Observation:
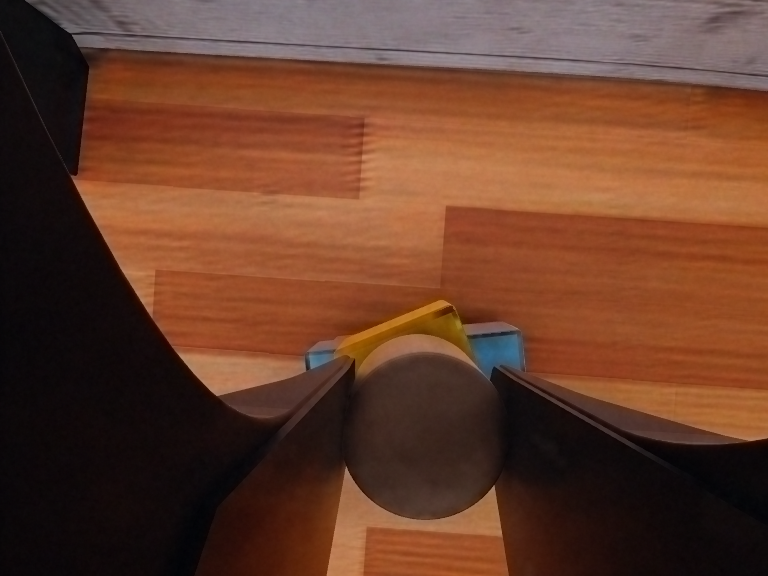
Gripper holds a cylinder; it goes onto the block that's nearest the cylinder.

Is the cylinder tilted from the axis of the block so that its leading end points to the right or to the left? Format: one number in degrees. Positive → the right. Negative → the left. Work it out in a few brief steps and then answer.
Leading end at (417, 400)
30 mm back along its center line: (424, 436)
If it were straight, that would be at (423, 435)
The difference has a component of 0.9 px to the right
At about 5.89 px/mm, that's 0.9 / 5.89 = 0.2 mm
Its back end leans asin(0.2 / 30) = 0° that way
=> 0
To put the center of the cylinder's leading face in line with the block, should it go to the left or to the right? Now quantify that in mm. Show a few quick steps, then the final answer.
Leading end at (417, 400), block at (416, 388)
Gap along the axis ≈ 4.7 mm
Pushed straight on, it lands at (416, 396)
Its miss has a component of 0.1 px to the left
Scale that way ≈ 4.44 px/mm
Offset = 0.1 / 4.44 = 0.0 mm
=> 0.0 mm
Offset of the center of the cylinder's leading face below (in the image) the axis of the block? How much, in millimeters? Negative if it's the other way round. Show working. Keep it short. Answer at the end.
Leading end at (417, 400), block at (416, 388)
Gap along the axis ≈ 4.7 mm
Pushed straight on, it lands at (416, 396)
Its miss has a component of 7.9 px toward the bottom of the picture
Scale that way ≈ 4.42 px/mm
Offset = 7.9 / 4.42 = 1.8 mm
=> 1.8
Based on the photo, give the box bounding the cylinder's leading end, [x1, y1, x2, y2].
[351, 333, 484, 466]
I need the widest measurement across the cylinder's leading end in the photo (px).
134 px
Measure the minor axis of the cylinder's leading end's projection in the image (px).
132 px
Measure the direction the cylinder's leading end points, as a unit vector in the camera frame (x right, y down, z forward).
[0.01, -0.03, 1.00]
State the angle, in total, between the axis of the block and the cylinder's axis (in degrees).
0 deg
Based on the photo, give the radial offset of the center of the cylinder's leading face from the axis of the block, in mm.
1.8 mm
